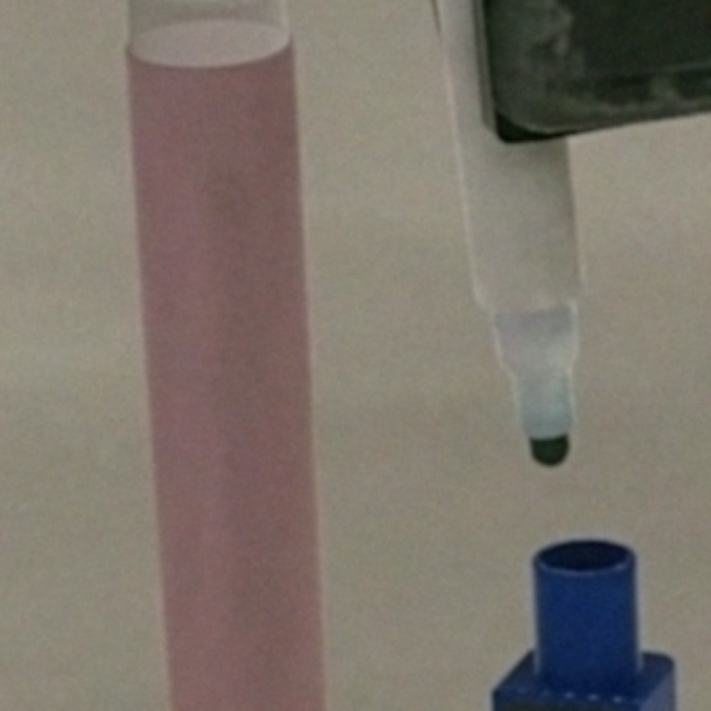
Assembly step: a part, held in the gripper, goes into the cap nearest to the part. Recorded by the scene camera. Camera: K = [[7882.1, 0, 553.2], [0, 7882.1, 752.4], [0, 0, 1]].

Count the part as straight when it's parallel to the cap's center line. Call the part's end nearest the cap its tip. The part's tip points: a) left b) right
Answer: b
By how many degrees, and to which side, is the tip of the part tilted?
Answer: 4° to the right
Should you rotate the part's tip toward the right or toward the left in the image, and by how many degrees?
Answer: Toward the left, 4°
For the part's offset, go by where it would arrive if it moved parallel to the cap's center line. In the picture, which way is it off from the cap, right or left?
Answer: left
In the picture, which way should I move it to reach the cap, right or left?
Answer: right
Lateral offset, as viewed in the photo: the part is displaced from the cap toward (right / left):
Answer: Left
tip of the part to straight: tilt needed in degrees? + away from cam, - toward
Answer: -2°
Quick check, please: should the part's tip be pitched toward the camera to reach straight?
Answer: Yes
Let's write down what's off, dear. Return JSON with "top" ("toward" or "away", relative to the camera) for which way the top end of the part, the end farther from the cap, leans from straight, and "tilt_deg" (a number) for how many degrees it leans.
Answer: {"top": "toward", "tilt_deg": 2}
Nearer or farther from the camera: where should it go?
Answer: nearer
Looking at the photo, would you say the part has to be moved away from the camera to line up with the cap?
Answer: No
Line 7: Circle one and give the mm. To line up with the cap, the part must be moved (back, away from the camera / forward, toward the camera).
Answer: Forward, toward the camera, 1.6 mm
